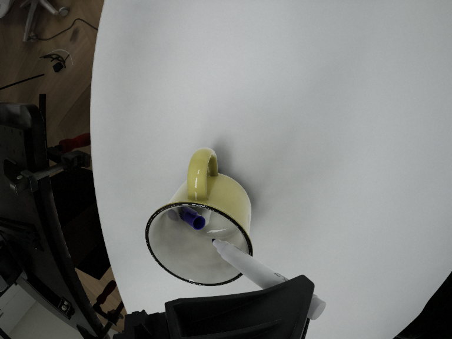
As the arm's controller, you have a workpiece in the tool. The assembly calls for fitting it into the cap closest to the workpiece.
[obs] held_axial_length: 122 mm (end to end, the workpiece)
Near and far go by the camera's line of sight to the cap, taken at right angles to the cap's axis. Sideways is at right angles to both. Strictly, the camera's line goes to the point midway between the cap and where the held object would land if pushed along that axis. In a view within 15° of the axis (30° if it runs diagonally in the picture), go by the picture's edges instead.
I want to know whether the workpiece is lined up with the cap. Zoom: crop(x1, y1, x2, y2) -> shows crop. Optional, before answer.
crop(170, 180, 270, 280)
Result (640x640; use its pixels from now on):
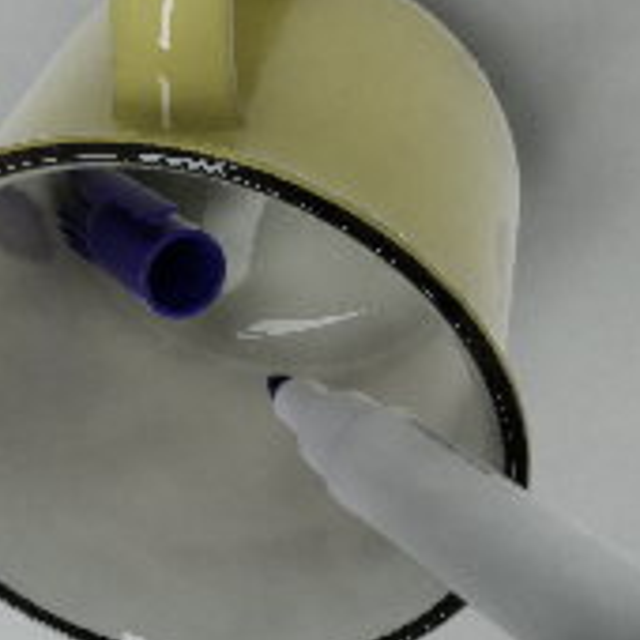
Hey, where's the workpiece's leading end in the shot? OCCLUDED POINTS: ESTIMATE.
(271, 379)
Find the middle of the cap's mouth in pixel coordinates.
(184, 274)
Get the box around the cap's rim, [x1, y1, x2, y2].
[148, 236, 219, 312]
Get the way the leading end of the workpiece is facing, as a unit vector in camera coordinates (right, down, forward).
[-0.53, -0.09, 0.85]
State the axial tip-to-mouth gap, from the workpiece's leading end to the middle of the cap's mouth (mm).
26.5
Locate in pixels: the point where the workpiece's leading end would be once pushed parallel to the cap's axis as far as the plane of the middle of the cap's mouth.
(190, 321)
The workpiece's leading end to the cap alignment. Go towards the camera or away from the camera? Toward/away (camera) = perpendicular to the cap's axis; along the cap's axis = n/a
towards
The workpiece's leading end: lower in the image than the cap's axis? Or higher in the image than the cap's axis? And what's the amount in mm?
5.7 mm lower
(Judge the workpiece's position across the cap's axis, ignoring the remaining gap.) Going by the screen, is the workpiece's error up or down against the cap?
The error is down on the screen.
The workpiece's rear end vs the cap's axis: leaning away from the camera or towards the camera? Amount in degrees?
1.4° towards
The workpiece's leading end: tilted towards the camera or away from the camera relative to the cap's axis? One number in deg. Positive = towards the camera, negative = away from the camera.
-1.4
